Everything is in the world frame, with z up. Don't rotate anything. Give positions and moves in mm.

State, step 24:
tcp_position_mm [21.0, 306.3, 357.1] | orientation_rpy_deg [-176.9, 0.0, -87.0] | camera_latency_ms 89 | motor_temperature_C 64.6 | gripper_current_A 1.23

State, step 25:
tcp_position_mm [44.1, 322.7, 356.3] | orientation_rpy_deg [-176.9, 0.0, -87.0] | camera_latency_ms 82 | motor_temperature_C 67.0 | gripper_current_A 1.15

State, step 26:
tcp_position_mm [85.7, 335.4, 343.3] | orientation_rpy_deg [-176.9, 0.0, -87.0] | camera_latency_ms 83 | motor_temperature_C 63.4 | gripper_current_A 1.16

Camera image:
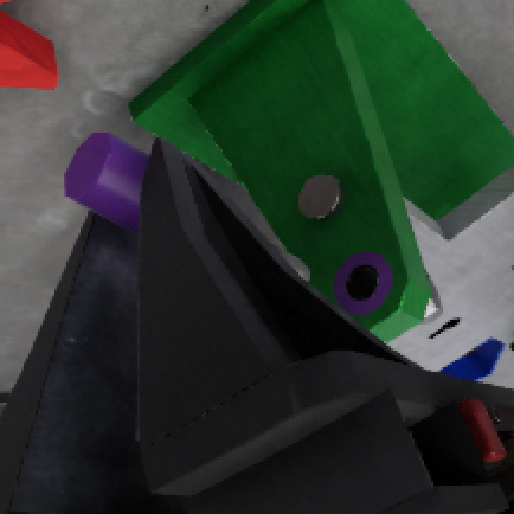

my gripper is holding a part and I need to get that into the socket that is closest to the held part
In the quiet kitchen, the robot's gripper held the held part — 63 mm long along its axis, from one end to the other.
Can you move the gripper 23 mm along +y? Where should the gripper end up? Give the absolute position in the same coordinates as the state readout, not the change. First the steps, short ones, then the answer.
Now at [85.7, 335.4, 343.3]
Move by [0.0, 23.0, 0.0]
x: 85.7 + 0.0 = 85.7
y: 335.4 + 23.0 = 358.4
z: 343.3 + 0.0 = 343.3
Final answer: [85.7, 358.4, 343.3]
